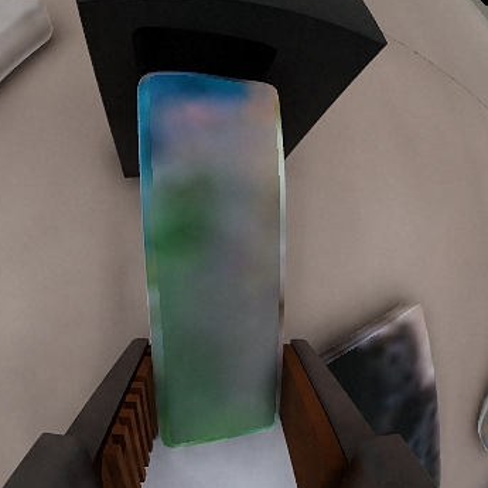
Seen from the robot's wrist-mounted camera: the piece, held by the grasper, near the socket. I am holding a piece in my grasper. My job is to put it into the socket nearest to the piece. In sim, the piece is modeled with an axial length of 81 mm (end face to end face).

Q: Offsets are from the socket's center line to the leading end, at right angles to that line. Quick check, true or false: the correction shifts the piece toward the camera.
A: True
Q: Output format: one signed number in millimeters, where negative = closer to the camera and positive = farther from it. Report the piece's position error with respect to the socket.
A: 5.0
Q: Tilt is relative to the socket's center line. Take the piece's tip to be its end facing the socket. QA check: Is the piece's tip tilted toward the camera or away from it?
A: The tip is tilted 9° toward the camera.
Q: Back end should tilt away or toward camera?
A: toward
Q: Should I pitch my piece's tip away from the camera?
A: Yes.
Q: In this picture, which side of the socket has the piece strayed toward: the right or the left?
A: It has strayed toward the right.
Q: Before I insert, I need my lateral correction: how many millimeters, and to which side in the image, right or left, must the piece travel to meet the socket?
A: 0.6 mm, left
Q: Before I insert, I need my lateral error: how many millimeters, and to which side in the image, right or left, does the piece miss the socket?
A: 0.6 mm, right
